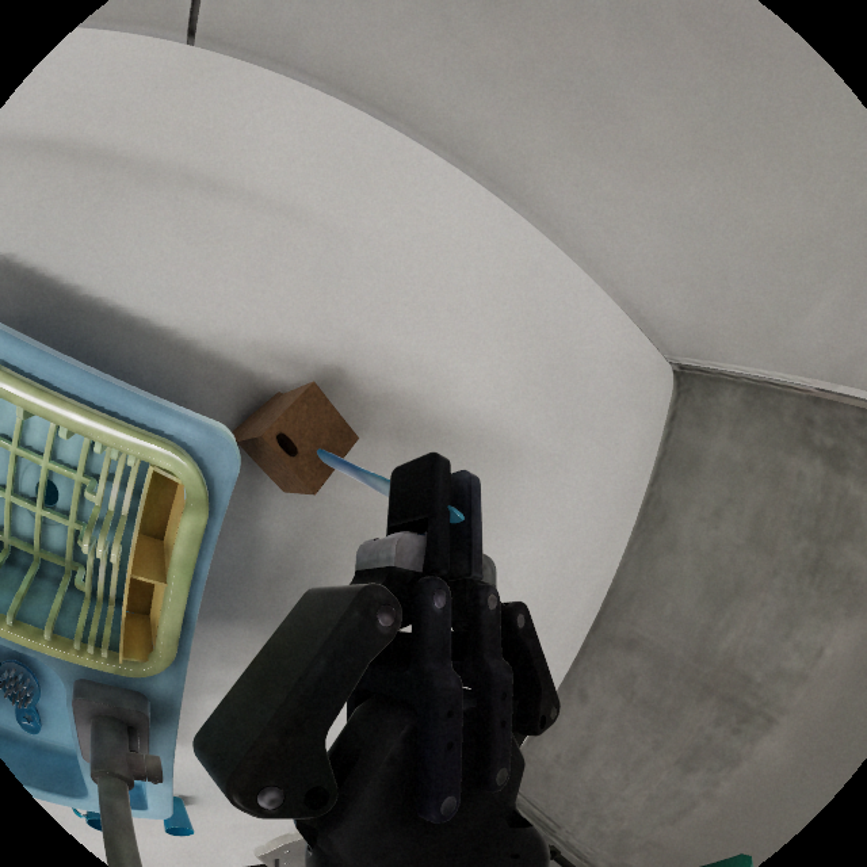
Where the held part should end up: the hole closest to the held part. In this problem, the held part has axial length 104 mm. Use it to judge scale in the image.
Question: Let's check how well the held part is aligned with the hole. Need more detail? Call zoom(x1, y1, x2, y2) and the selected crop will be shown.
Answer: zoom(260, 390, 400, 530)
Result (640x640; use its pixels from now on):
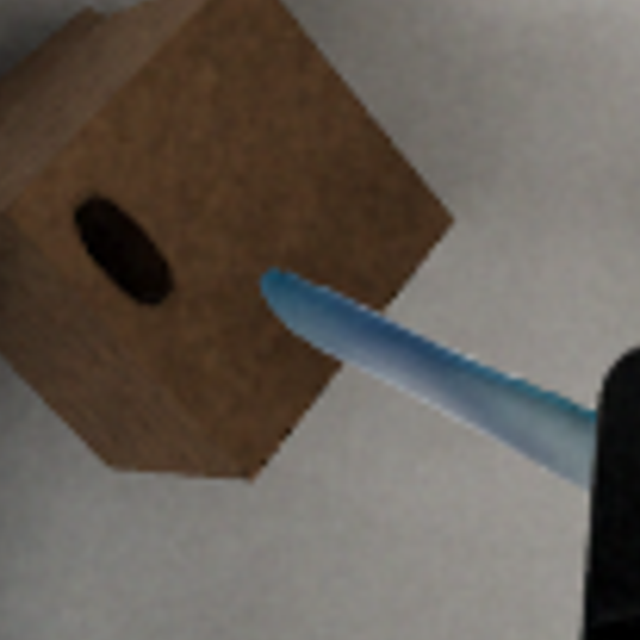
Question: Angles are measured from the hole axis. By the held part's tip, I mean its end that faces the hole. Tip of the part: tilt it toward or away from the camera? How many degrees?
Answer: Toward, 7°
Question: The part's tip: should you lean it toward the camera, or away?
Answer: toward
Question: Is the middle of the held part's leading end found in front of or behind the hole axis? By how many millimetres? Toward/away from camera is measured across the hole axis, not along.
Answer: behind, 8.3 mm
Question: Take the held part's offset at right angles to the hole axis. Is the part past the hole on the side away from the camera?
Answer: Yes
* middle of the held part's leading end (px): [274, 296]
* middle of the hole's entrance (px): [124, 251]
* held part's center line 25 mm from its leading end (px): [375, 346]
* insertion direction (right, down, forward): [-0.74, 0.09, 0.67]
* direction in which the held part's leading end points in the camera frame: [-0.66, -0.15, 0.74]
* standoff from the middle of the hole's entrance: 20.6 mm
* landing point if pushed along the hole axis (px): [190, 303]
